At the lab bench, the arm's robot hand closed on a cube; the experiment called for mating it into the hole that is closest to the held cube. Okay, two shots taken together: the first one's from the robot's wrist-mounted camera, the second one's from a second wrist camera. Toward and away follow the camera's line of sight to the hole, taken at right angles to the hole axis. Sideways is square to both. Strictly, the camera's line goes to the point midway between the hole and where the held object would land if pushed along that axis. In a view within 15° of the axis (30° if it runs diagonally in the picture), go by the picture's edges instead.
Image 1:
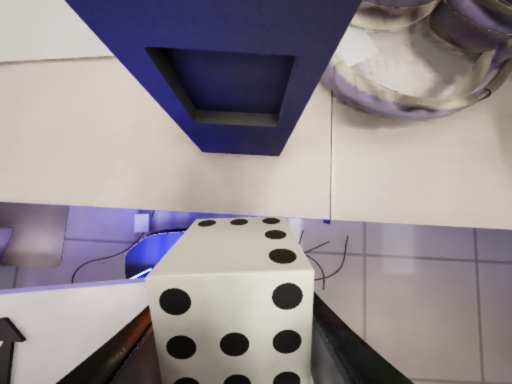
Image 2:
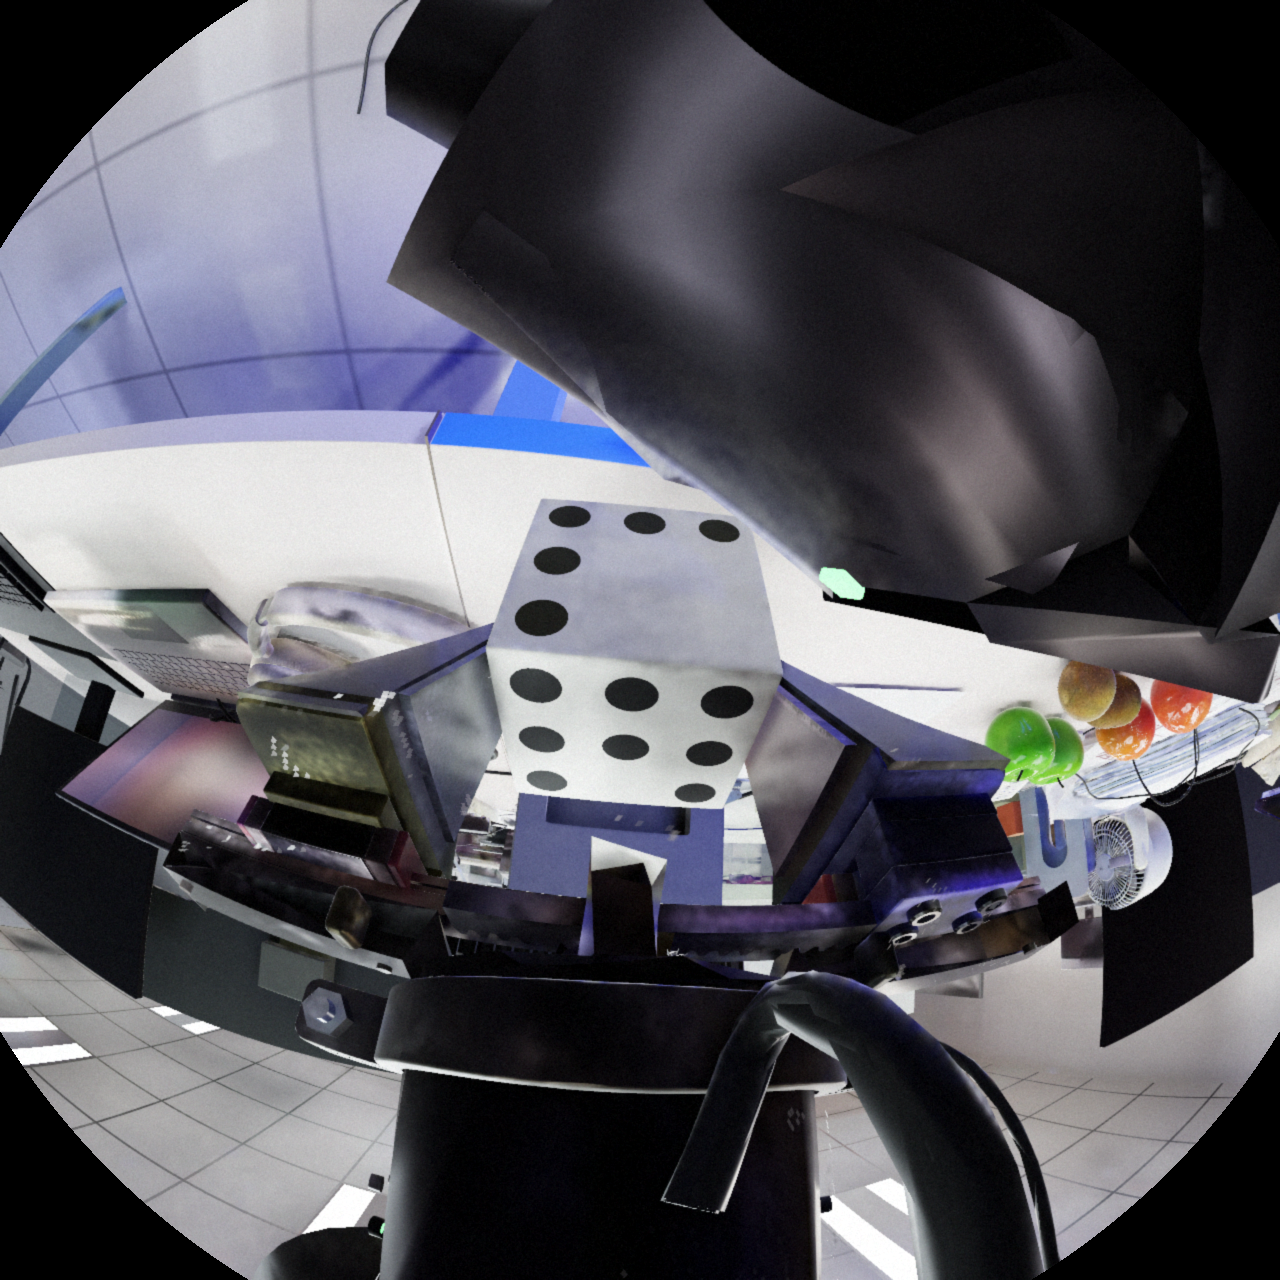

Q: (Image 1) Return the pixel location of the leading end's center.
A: (236, 235)

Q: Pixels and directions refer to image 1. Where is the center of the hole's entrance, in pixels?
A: (231, 99)

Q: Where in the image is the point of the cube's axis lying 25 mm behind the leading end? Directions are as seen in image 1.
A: (239, 280)

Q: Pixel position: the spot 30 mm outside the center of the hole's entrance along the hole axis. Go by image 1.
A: (228, 149)

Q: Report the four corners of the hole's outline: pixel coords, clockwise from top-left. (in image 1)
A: (142, 46), (301, 56), (278, 127), (194, 122)

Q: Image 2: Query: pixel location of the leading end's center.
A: (625, 720)

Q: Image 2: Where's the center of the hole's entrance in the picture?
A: (623, 760)

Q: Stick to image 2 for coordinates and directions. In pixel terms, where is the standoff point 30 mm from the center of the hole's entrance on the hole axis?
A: (632, 740)

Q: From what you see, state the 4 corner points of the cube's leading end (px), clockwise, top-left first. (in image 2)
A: (547, 644), (713, 659), (723, 810), (515, 793)

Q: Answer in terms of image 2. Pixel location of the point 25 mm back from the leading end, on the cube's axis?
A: (631, 665)

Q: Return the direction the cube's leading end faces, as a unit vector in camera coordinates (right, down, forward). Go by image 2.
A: [-0.08, 0.71, 0.70]

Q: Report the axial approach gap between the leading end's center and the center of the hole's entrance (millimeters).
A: 76.3

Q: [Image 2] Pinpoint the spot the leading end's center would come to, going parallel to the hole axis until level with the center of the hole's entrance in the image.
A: (603, 777)

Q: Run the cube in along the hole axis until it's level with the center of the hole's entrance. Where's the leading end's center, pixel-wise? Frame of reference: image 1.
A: (244, 90)

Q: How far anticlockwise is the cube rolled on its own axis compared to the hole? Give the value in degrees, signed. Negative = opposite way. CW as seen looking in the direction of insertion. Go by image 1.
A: -1

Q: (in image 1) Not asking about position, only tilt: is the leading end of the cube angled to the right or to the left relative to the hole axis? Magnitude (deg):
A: 6° left

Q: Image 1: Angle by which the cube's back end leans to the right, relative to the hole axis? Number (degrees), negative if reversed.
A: +6

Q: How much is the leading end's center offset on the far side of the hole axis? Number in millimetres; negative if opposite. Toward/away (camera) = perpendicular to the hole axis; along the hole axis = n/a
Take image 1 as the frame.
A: -9.7

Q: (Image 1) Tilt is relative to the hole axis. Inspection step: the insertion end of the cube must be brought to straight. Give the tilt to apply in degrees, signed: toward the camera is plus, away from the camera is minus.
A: -15°

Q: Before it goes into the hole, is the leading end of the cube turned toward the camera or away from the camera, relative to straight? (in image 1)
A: toward
